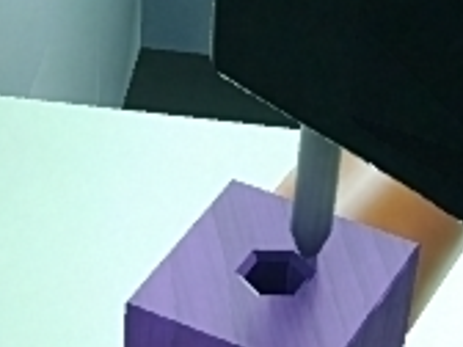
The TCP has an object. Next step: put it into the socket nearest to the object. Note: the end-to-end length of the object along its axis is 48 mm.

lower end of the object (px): [308, 252]
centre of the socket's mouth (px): [275, 272]
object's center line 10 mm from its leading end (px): [317, 175]
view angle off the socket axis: 50 degrees
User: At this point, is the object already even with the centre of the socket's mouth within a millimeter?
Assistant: yes
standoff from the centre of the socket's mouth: 0 mm
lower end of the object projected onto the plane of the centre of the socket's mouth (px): [307, 256]
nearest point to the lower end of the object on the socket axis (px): [275, 268]
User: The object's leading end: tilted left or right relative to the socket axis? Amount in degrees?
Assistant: 0 degrees
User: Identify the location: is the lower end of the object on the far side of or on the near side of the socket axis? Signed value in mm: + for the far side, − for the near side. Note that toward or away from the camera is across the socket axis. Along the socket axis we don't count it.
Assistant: +3
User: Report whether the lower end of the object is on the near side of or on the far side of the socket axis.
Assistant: far side
